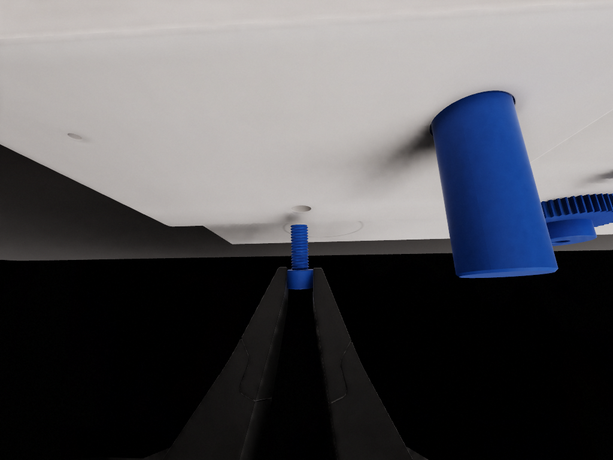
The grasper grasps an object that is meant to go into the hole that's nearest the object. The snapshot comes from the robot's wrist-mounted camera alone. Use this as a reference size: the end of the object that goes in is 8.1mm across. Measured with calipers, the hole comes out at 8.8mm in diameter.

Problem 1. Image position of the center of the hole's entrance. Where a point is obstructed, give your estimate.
(301, 209)
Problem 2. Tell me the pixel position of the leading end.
(299, 225)
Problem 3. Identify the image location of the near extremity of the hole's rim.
(301, 205)
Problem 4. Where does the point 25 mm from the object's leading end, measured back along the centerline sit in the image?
(300, 280)
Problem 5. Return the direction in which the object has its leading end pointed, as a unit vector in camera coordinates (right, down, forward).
[-0.02, -0.99, 0.10]
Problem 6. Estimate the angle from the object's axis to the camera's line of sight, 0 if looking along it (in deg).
83°
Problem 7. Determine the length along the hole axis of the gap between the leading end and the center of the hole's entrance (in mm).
7.0 mm
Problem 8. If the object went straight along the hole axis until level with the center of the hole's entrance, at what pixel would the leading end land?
(299, 211)
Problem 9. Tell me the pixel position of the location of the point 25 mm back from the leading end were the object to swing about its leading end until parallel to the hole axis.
(299, 280)
